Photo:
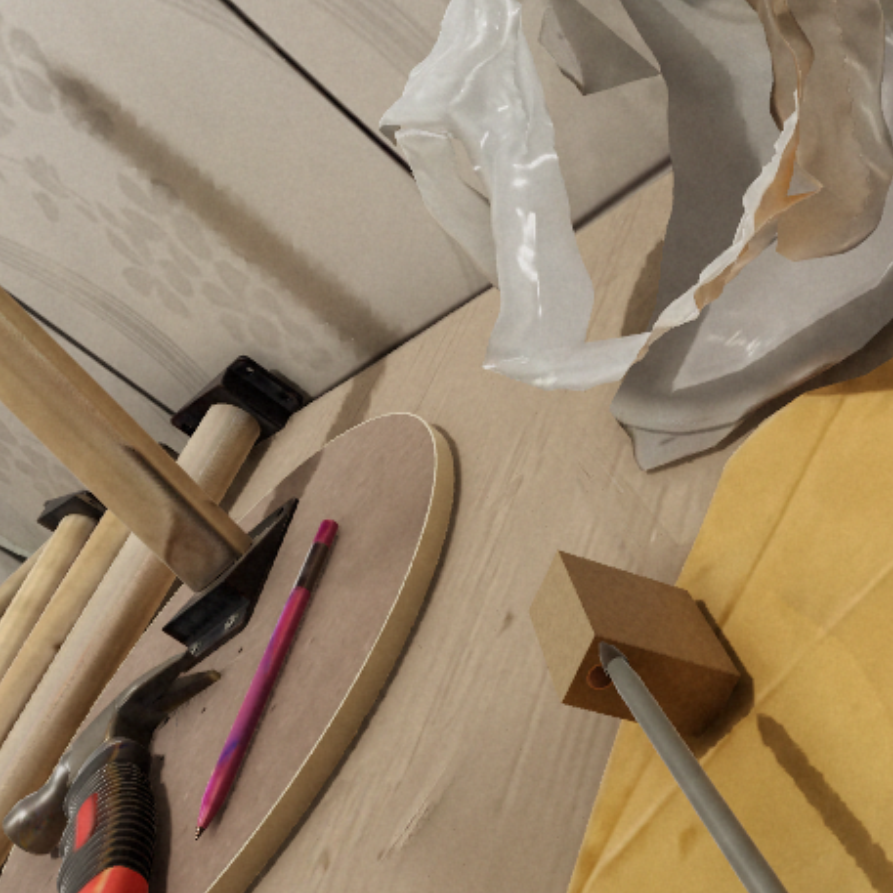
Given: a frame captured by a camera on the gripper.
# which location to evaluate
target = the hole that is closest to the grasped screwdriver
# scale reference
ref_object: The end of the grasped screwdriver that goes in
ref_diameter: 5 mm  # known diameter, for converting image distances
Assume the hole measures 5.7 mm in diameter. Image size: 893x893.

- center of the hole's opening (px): [601, 676]
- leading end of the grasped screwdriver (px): [602, 644]
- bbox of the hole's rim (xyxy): [588, 664, 614, 688]
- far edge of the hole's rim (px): [605, 686]
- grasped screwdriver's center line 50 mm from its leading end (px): [696, 785]
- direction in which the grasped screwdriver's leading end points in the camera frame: [-0.36, -0.28, 0.89]
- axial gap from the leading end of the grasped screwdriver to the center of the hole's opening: 2 mm
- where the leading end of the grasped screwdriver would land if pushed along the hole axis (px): [599, 639]
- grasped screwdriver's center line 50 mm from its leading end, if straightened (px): [671, 800]

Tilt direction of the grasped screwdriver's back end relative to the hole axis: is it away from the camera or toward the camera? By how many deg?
0 degrees

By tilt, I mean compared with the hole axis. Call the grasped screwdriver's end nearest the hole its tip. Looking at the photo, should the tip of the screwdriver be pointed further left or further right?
It should be pointed further right.

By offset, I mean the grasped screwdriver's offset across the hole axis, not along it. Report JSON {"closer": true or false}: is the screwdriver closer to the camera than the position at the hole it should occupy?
{"closer": true}

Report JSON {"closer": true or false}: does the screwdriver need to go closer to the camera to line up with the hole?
{"closer": false}
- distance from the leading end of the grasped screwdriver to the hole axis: 9 mm
